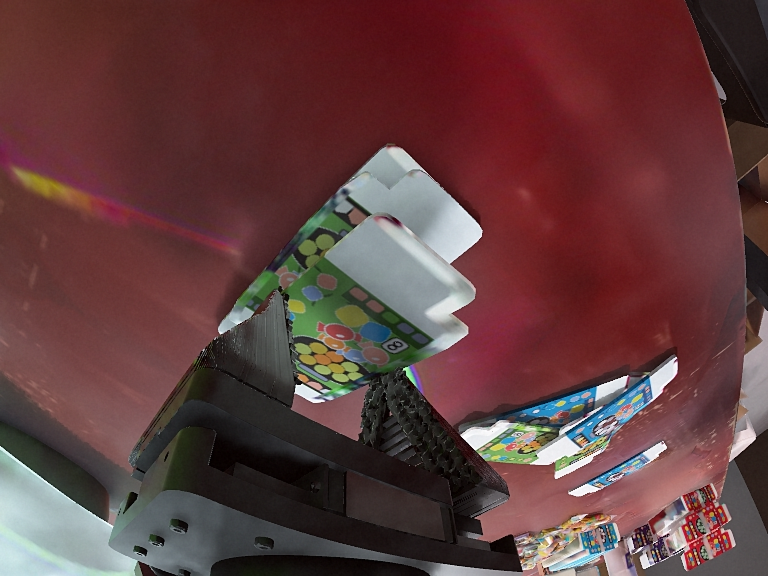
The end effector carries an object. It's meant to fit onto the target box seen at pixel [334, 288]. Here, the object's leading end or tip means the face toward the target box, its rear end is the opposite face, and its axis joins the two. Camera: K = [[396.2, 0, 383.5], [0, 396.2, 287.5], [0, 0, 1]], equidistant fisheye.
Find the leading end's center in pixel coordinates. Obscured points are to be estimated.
(329, 341)

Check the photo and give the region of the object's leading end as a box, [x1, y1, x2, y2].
[217, 221, 471, 398]

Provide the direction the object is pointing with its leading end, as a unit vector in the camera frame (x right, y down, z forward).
[0.14, -0.71, 0.69]

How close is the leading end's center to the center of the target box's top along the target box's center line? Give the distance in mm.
27 mm

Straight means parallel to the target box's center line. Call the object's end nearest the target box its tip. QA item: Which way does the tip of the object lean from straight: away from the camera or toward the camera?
The tip leans 8° toward the camera.

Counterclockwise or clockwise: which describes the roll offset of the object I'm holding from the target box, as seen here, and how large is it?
Counterclockwise, 2°.

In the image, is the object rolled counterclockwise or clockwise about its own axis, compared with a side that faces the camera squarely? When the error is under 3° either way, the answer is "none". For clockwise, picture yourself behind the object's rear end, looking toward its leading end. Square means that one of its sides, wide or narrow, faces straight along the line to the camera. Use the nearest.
Clockwise

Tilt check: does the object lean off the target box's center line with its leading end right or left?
Right

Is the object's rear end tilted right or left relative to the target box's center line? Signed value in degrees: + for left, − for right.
11

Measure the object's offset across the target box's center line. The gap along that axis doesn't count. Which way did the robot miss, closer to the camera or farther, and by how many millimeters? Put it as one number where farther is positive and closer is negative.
+6 mm
